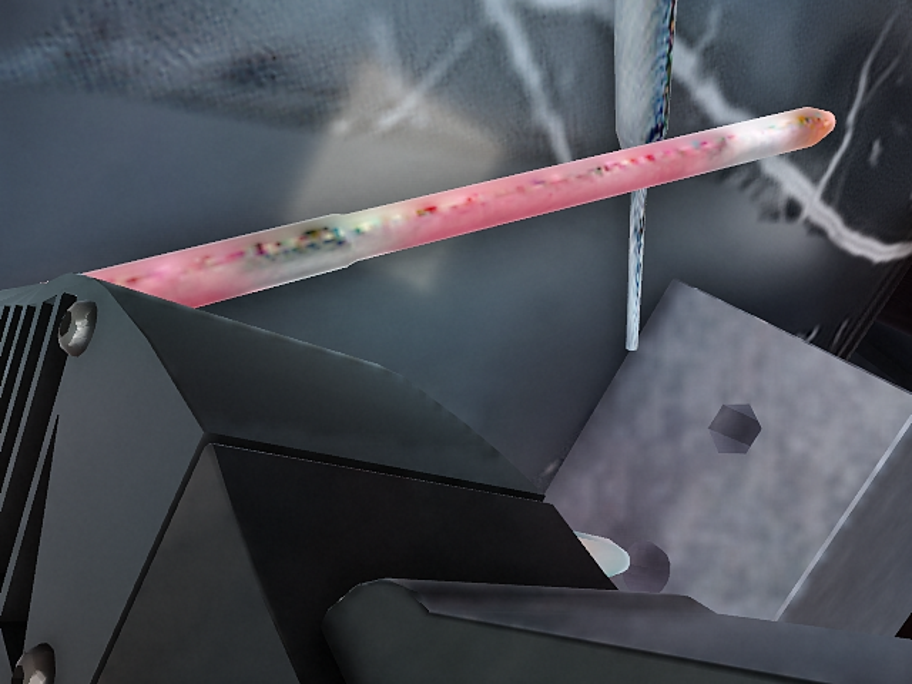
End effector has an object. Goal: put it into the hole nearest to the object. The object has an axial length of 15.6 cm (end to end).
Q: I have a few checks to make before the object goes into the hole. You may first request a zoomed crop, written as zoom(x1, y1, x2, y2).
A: zoom(550, 500, 700, 650)
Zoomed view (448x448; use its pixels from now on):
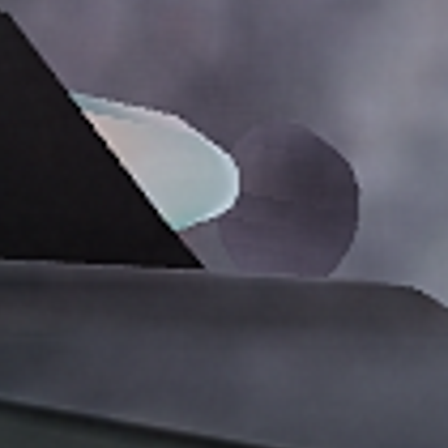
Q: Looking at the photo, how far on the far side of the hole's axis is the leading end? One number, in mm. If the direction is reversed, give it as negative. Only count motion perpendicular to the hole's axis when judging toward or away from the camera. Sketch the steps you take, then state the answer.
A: Leading end at (215, 182), hole at (286, 203)
Gap along the axis ≈ 4.5 mm
Pushed straight in, it lands at (256, 190)
Its miss has a component of 30.9 px farther from the camera
Scale that way ≈ 13.05 px/mm
Offset = 30.9 / 13.05 = 2.4 mm
Answer: +2.4
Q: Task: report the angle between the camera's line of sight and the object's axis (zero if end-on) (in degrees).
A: 41°
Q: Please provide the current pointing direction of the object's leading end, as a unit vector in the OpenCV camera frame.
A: [0.78, 0.29, 0.55]
